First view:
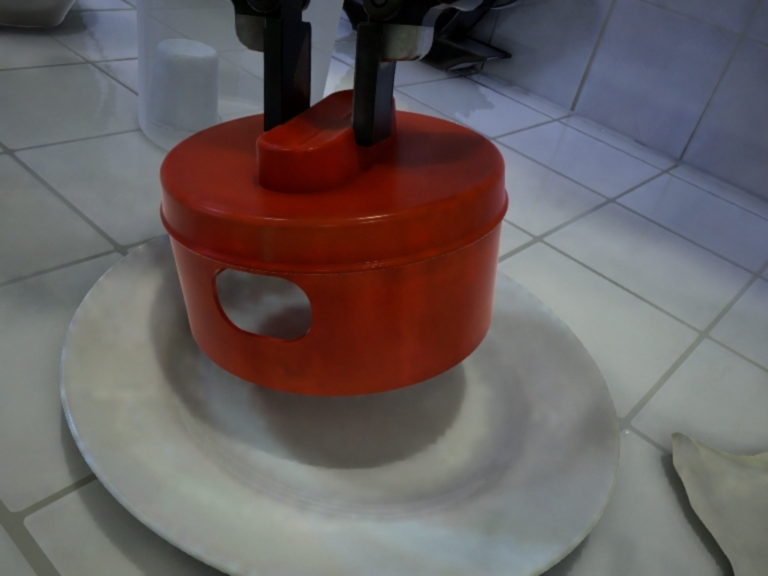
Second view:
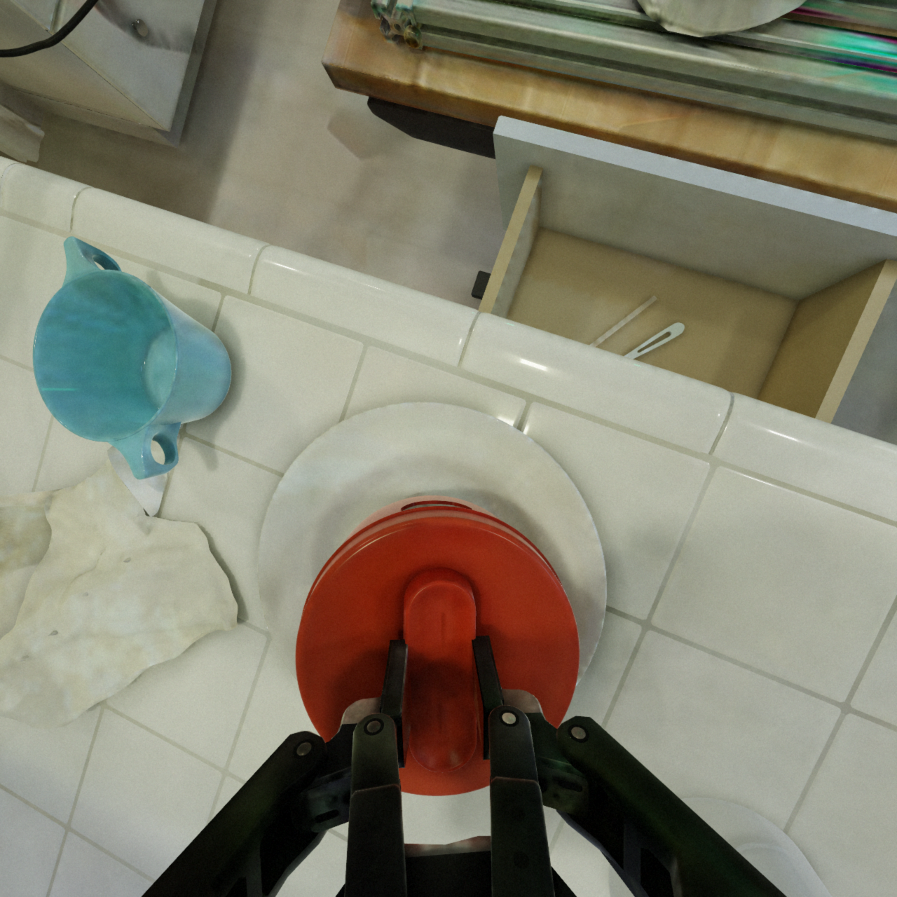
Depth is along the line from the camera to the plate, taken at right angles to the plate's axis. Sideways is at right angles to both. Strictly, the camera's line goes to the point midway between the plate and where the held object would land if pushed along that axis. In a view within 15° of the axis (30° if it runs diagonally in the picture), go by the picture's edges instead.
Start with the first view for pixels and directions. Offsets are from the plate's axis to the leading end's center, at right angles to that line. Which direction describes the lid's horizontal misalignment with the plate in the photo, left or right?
Left

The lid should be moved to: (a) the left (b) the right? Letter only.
b

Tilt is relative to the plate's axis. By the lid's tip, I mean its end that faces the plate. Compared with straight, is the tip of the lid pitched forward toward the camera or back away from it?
The tip is pitched forward toward the camera.

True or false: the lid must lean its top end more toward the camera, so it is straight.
True

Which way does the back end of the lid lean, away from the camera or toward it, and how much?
Away from the camera, 4 degrees.

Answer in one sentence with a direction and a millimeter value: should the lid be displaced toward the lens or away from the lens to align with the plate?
It should be displaced 9.2 mm toward the lens.

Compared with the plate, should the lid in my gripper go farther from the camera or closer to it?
It should go closer to the camera.

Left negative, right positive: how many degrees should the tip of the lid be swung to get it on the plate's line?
-14°

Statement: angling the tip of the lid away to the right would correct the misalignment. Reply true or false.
false
